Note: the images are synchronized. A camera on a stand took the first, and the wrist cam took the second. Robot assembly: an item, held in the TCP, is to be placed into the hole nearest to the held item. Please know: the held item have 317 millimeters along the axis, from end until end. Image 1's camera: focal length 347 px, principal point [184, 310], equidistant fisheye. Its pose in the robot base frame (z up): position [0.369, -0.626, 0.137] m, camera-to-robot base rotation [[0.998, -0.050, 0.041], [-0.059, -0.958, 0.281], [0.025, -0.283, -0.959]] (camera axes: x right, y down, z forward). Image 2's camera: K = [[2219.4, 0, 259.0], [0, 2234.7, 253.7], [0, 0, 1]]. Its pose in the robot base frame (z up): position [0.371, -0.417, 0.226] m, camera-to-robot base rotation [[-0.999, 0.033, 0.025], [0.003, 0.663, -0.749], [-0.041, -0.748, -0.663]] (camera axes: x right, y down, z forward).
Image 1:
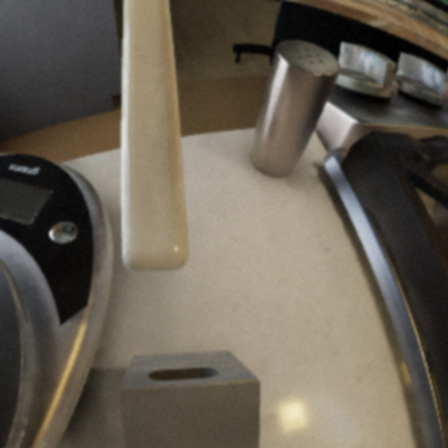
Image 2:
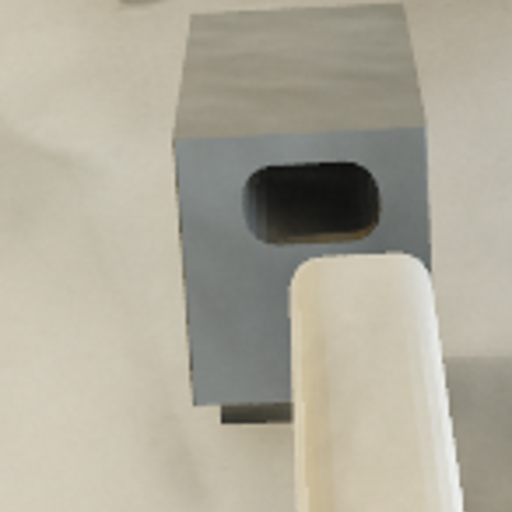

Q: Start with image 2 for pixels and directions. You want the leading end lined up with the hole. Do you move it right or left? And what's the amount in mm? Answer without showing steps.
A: left, 4.9 mm
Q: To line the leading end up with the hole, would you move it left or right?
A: left
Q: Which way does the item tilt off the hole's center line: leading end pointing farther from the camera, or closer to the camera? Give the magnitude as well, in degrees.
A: closer, 9.2°
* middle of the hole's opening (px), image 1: [183, 373]
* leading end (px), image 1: [156, 271]
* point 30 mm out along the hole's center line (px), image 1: [176, 243]
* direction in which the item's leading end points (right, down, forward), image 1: [0.07, 0.99, -0.09]
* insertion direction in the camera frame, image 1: [0.05, 1.00, 0.07]
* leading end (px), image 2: [359, 276]
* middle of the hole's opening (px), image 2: [311, 203]
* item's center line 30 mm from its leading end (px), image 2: [374, 437]
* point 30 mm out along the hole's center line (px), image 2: [314, 301]
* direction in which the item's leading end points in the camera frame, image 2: [-0.01, -0.50, 0.86]
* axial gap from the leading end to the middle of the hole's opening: 23.9 mm
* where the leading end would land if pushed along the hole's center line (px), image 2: [352, 201]
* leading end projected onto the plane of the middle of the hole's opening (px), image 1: [162, 375]
